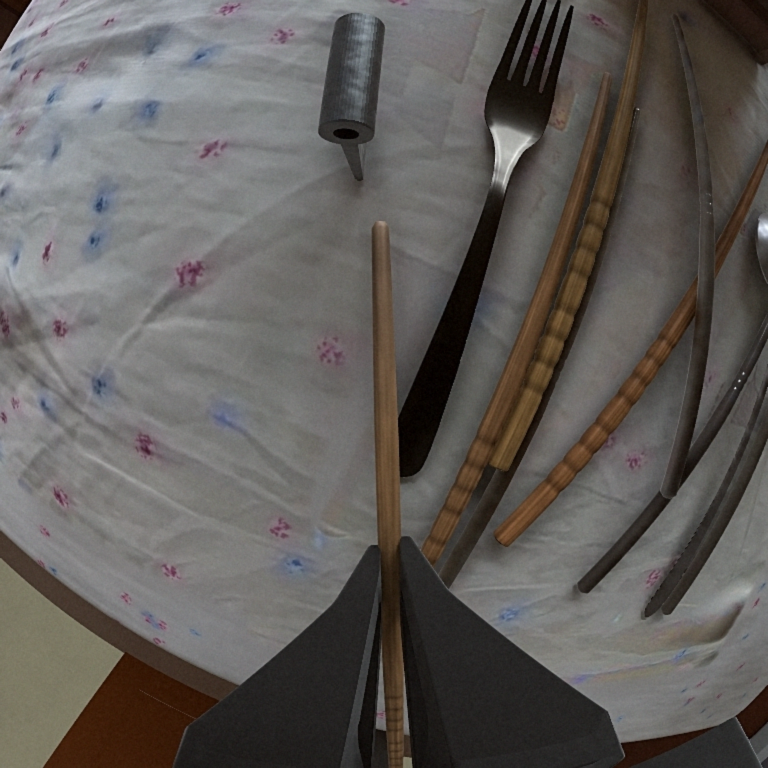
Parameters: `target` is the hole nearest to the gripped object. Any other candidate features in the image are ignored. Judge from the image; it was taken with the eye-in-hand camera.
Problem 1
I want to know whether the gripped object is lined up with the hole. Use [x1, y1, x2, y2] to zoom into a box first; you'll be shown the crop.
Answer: [170, 80, 470, 380]
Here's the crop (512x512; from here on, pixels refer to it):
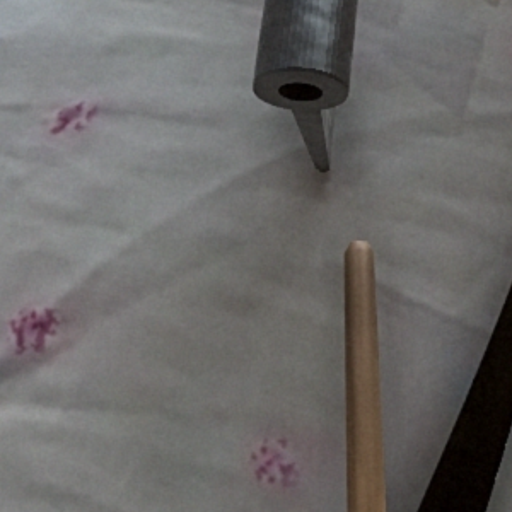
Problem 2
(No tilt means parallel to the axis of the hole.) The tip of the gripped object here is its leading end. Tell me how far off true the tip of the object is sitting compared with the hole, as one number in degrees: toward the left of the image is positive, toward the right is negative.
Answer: 6°
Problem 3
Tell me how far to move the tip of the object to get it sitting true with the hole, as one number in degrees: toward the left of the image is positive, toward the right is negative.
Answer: -6°
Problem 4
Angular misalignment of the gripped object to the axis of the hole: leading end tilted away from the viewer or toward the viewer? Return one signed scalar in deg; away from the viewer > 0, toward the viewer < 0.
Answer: -1
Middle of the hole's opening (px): [300, 92]
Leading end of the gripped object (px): [358, 242]
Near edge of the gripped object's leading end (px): [359, 239]
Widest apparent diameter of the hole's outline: 45 px
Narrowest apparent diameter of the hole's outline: 18 px
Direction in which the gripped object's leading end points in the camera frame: [-0.03, -0.98, -0.20]
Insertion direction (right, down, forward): [0.07, -0.98, -0.17]
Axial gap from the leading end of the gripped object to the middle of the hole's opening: 23.2 mm
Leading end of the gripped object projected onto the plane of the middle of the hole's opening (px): [370, 87]
